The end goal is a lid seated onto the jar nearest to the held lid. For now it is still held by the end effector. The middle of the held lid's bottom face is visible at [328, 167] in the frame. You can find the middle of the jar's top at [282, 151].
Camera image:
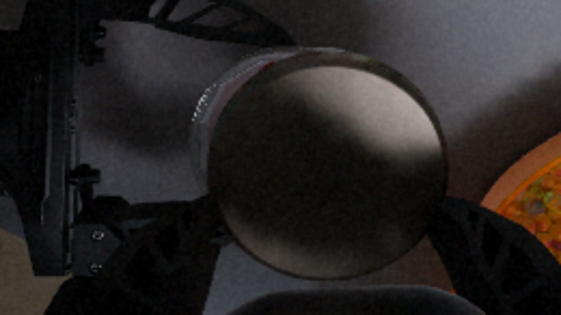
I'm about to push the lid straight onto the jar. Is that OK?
Not yet. Tilt the lid's rear end 12 degrees left and 9 degrees up in the image, pivoting on its leading end. Move the lid 22.9 mm left and 1.0 mm up in the image. Then push it straight on.
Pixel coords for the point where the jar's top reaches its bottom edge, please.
[284, 249]
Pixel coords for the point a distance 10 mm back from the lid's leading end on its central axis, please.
[329, 178]
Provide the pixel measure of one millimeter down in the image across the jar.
2.4
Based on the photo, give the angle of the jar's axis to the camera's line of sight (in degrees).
20
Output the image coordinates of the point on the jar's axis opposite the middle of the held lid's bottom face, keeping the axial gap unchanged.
[267, 162]
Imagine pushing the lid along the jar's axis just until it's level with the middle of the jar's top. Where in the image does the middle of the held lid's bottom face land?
[338, 156]
